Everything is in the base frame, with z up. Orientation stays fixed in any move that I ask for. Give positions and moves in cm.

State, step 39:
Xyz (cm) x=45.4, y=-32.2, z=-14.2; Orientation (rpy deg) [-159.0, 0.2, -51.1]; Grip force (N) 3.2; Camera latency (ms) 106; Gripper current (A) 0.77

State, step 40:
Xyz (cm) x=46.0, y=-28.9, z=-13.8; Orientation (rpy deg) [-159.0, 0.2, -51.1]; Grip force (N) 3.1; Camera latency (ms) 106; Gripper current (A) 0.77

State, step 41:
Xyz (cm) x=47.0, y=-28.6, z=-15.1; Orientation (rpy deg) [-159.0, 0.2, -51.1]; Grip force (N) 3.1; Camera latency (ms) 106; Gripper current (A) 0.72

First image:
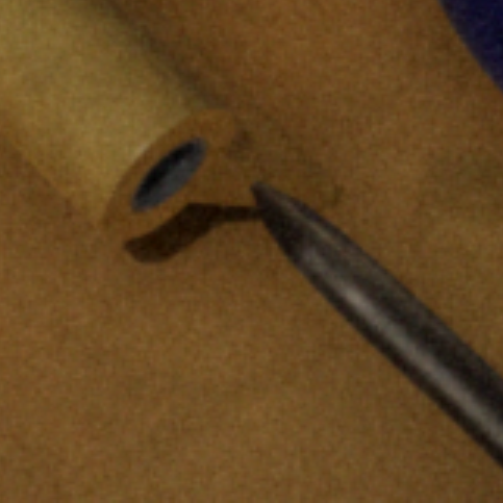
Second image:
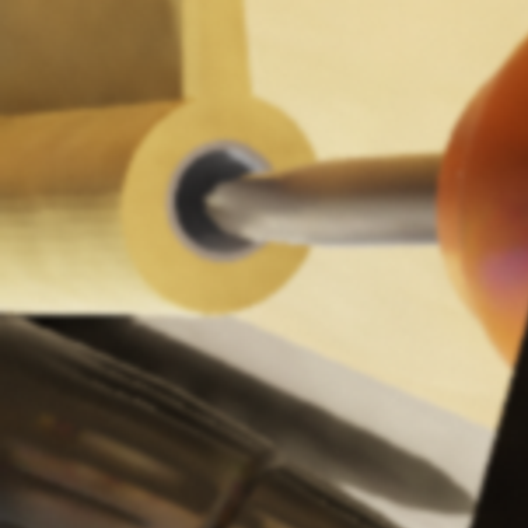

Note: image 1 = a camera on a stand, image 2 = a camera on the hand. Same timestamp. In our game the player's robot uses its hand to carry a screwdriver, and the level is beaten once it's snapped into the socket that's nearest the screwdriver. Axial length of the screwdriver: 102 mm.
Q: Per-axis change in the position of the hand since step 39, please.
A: x=1.6, y=3.6, z=-0.9
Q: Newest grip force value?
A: 3.1 N
